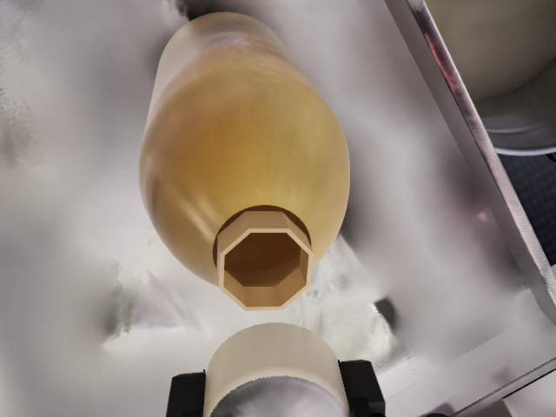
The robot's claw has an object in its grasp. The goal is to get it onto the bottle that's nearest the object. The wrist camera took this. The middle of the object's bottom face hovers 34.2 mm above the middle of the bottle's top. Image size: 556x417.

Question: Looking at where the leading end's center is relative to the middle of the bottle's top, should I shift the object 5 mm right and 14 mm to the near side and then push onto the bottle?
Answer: Not yet. Swing the object's back end 4 degrees right and 5 degrees to the far side, pivoting on its leading end. Then make that move, and push it straight on.
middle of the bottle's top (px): (266, 270)
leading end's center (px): (273, 379)
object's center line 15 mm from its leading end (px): (275, 414)
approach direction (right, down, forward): [-0.14, -0.40, 0.91]
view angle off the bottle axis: 30 degrees
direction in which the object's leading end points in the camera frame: [-0.05, -0.34, 0.94]
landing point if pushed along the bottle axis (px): (259, 311)
